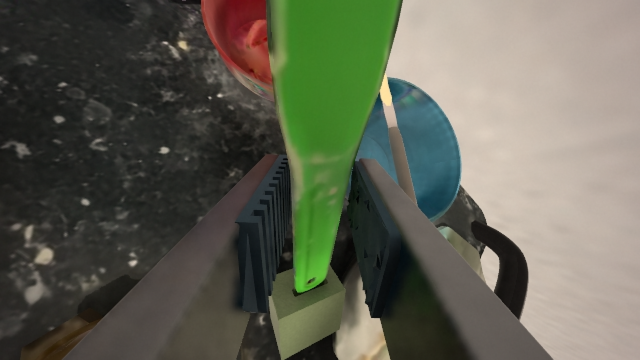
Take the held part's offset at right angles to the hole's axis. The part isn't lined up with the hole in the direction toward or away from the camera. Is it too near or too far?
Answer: Too near
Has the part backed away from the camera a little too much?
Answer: No
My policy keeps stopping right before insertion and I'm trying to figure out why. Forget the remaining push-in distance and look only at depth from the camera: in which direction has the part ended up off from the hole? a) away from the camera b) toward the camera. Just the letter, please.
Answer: b
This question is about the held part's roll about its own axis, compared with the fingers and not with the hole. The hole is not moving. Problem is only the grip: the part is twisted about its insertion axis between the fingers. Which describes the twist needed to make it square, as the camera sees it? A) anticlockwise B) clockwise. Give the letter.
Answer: B
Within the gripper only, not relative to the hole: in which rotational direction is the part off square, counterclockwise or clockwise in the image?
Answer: Counterclockwise
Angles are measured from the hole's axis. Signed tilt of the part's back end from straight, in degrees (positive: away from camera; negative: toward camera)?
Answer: -14°
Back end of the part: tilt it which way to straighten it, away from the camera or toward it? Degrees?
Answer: Away from the camera, 14°
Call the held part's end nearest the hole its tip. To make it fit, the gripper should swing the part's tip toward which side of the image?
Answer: Right
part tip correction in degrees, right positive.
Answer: 2
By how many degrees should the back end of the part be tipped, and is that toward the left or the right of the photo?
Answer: 2°, toward the left.
